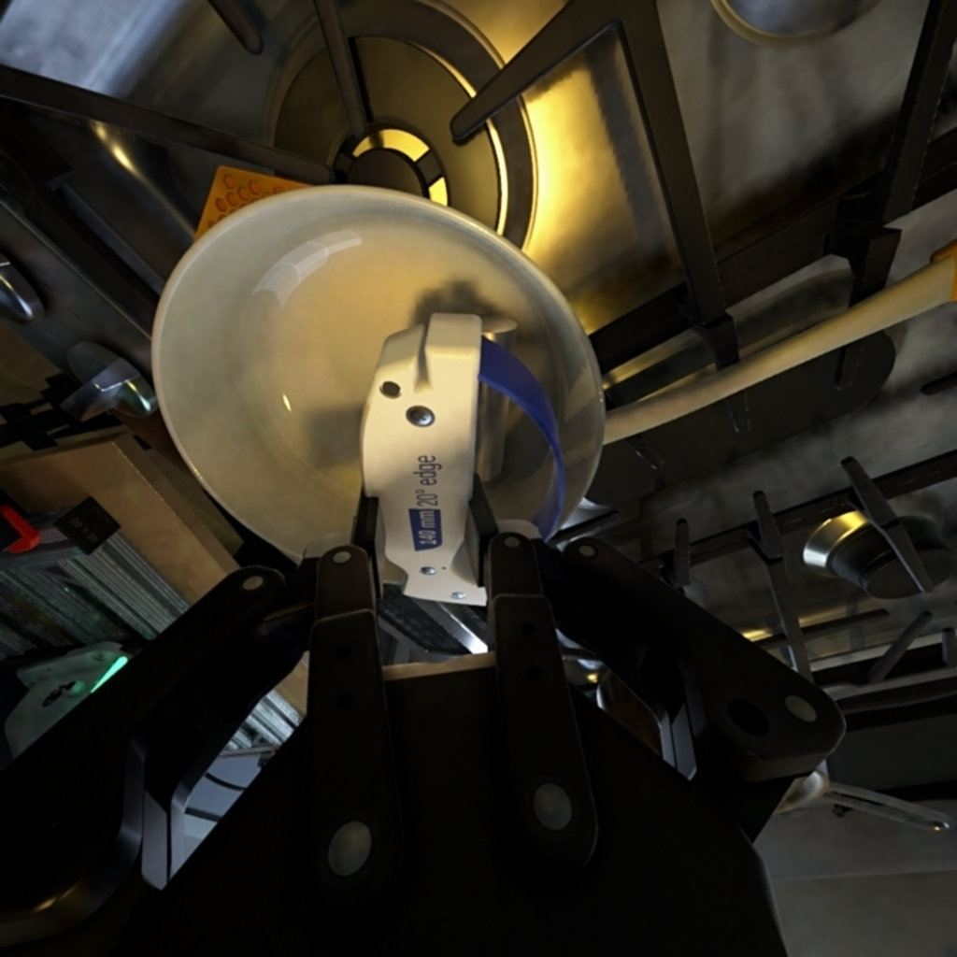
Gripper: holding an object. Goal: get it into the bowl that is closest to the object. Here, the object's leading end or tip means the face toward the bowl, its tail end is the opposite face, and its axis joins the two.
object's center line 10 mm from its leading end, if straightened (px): (464, 508)
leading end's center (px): (465, 491)
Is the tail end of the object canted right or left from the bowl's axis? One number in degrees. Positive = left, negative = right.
-2.9
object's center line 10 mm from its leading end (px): (464, 513)
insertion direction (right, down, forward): [0.01, -0.60, 0.80]
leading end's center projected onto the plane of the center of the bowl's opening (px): (467, 461)
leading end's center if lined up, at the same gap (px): (376, 479)
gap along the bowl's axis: 20.5 mm
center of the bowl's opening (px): (387, 450)
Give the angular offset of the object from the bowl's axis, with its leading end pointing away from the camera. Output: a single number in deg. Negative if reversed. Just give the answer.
-14.1
